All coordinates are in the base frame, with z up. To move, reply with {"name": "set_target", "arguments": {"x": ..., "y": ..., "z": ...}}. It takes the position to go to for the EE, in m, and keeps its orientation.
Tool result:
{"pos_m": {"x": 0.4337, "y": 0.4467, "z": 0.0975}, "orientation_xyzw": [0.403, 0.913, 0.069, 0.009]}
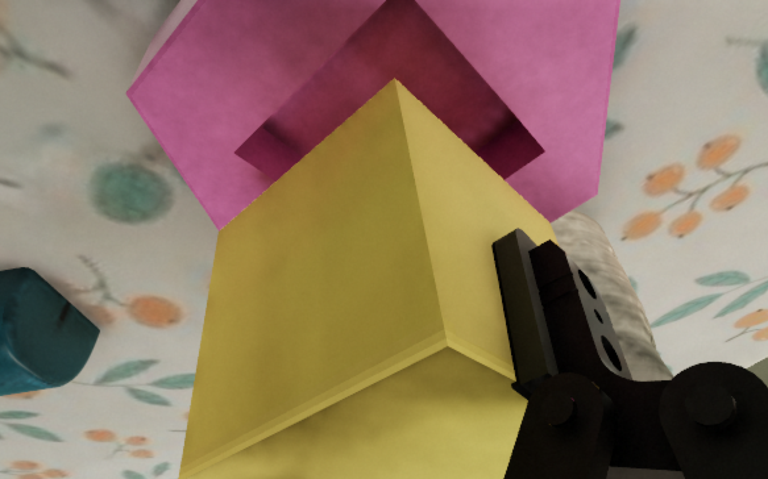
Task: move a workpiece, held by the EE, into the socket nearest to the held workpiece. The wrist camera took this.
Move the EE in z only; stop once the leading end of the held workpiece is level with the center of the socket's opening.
{"name": "set_target", "arguments": {"x": 0.4337, "y": 0.4467, "z": 0.0715}}
